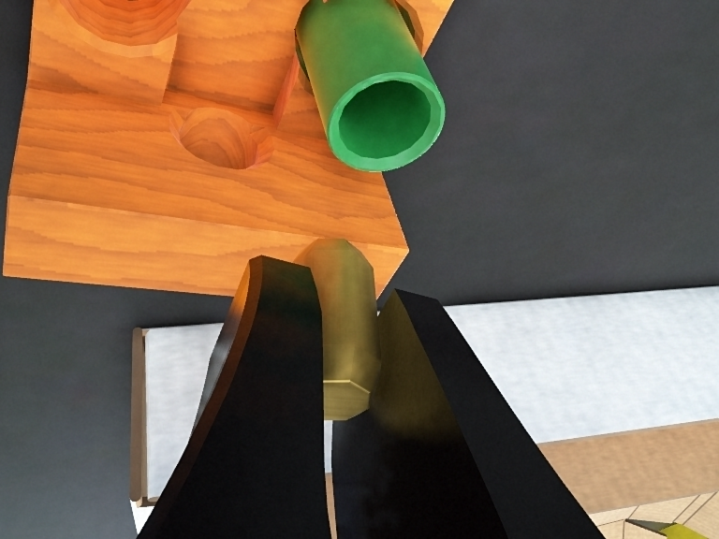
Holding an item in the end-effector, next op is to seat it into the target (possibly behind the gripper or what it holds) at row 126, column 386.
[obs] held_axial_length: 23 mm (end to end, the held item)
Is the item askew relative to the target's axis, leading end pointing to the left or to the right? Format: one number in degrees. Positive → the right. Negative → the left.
8
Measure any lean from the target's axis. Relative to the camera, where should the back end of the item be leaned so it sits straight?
Away from the camera
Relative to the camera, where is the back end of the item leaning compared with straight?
Toward the camera
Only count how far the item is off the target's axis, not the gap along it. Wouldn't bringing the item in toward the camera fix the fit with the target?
Yes
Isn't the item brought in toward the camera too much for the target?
No
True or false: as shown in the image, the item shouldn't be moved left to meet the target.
True
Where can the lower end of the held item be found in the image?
(330, 258)
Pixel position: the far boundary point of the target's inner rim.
(395, 163)
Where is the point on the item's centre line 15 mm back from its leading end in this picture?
(332, 346)
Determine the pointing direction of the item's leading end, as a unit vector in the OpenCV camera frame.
[-0.05, -0.71, 0.70]
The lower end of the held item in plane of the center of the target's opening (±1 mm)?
no
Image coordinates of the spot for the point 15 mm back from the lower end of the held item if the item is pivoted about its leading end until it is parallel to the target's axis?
(353, 349)
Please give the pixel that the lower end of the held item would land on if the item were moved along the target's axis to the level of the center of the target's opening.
(308, 173)
